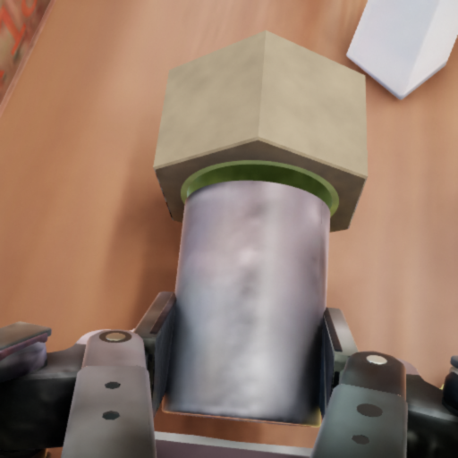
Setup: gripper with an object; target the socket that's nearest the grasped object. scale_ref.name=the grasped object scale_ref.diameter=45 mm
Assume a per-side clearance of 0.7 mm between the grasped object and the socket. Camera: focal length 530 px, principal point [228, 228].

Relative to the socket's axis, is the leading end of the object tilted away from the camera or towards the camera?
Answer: Towards
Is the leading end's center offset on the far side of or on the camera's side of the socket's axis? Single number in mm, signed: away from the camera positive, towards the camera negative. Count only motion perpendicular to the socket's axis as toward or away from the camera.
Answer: -3.4
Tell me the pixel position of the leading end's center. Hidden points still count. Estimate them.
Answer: [256, 212]
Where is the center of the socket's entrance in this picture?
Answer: [258, 201]
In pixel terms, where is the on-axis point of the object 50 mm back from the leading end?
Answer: [243, 377]
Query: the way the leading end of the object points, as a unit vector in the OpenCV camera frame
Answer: [0.09, -0.93, 0.35]
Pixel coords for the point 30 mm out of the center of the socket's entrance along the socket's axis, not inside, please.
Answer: [252, 291]
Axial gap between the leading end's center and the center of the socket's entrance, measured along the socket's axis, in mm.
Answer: 5.3 mm
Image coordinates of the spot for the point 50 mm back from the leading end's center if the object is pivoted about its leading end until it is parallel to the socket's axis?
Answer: [245, 376]
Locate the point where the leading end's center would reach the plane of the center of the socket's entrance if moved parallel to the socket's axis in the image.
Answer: [257, 196]
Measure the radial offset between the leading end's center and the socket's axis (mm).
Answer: 3.4 mm
